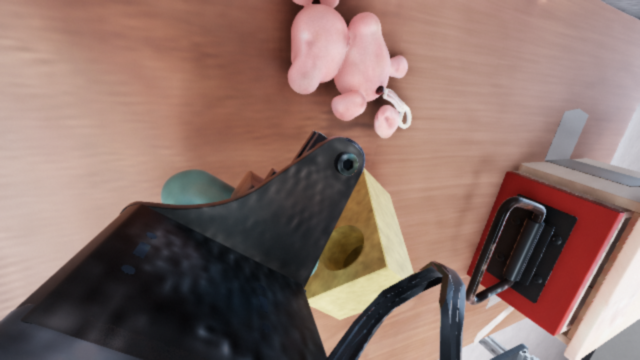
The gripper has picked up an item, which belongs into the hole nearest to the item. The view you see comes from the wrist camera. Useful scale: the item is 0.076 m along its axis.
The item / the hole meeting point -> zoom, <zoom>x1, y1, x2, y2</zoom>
<zoom>130, 80, 400, 350</zoom>
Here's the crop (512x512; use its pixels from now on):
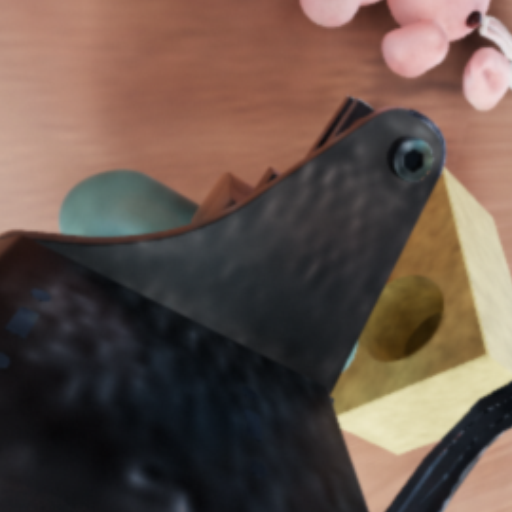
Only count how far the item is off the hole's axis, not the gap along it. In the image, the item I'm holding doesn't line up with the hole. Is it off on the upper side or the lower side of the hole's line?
lower
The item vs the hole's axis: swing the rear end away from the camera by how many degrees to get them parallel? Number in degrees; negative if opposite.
-21
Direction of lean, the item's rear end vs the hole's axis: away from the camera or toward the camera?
away
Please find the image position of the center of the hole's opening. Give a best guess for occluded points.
(398, 317)
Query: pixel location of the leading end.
(348, 358)
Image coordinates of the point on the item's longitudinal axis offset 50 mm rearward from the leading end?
(175, 253)
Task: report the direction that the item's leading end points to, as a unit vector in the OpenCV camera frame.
[0.79, 0.56, 0.26]
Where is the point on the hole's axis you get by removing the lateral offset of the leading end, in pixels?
(379, 303)
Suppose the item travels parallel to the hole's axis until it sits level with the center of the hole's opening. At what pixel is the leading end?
(369, 370)
